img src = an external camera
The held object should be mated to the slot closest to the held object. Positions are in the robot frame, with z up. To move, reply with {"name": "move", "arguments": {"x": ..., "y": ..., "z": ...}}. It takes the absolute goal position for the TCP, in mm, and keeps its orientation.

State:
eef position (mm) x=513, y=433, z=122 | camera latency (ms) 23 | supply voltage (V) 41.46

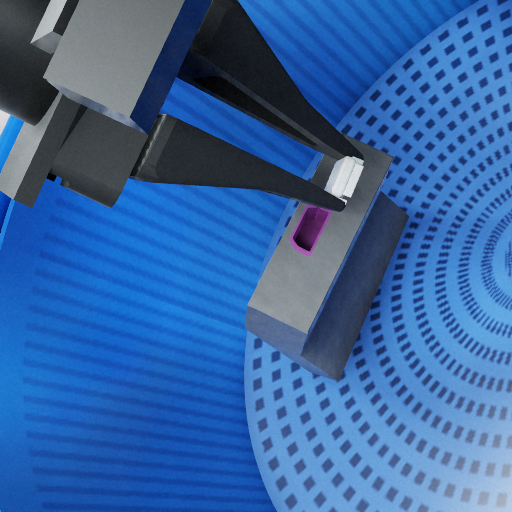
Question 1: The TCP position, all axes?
x=513, y=433, z=122
